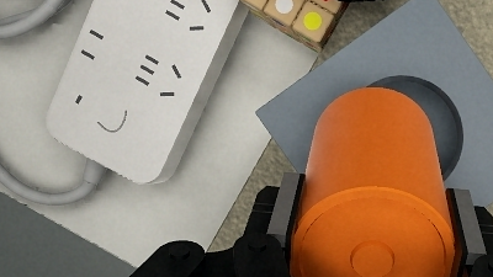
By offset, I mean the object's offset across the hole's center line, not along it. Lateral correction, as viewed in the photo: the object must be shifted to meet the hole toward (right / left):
Right

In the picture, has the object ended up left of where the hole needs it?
Yes

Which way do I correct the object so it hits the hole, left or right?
right

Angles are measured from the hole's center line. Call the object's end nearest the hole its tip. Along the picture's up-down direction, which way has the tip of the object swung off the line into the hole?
Upward

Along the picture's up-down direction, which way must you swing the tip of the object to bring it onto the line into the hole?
Downward

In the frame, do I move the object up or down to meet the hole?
up

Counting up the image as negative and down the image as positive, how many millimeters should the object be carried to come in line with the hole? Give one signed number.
-3 mm

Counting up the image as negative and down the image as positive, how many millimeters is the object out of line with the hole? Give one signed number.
+3 mm
